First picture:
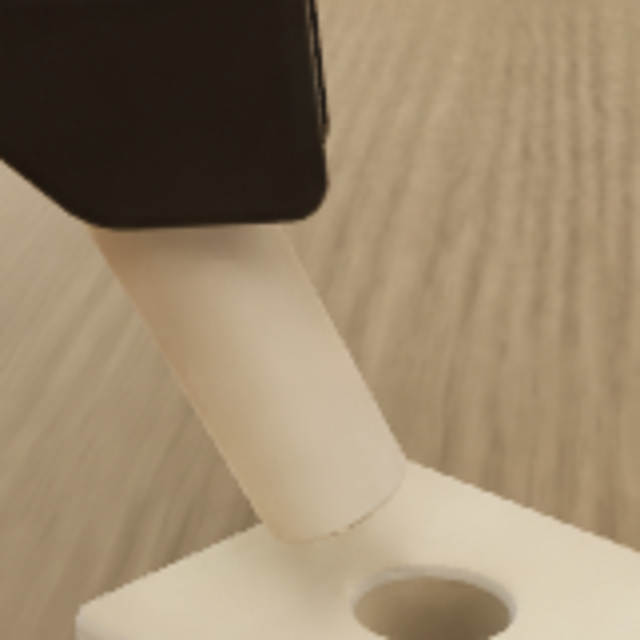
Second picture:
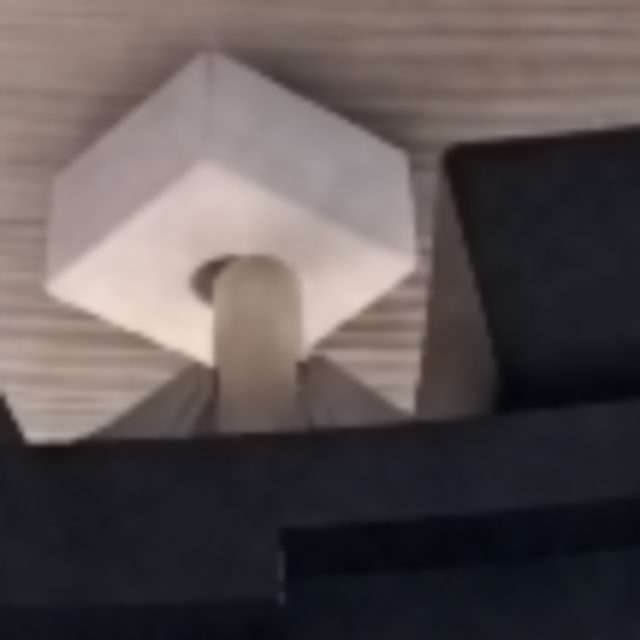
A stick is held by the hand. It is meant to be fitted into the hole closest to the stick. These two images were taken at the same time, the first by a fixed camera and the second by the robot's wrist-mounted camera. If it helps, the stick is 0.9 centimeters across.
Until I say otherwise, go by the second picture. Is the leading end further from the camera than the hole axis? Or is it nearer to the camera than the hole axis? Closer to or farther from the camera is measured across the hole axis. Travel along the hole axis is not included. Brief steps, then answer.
The second picture: leading end at (257, 291), hole at (235, 285)
The first picture: leading end at (340, 501), hole at (433, 600)
Let g be the gap along the axis, d the offset away from the second picture's camera, and s the offset to the right in the second picture
s ≈ 2.3 mm
In the second picture it looks 0.6 mm out along the axis: 0.8 g + 0.6 d = 0.6
In the first picture it looks -5.6 mm across the axis (right is positive): 1.0 d = -5.6
Solving: g = 4.9 mm, d = -5.6 mm
Final answer: Nearer

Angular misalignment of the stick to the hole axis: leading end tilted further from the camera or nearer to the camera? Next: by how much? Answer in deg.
Further, 28°
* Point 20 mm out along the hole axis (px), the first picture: (444, 268)
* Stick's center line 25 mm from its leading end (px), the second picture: (260, 409)
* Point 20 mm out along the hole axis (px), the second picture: (236, 442)
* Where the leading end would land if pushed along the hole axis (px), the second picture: (256, 254)
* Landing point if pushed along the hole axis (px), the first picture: (340, 576)
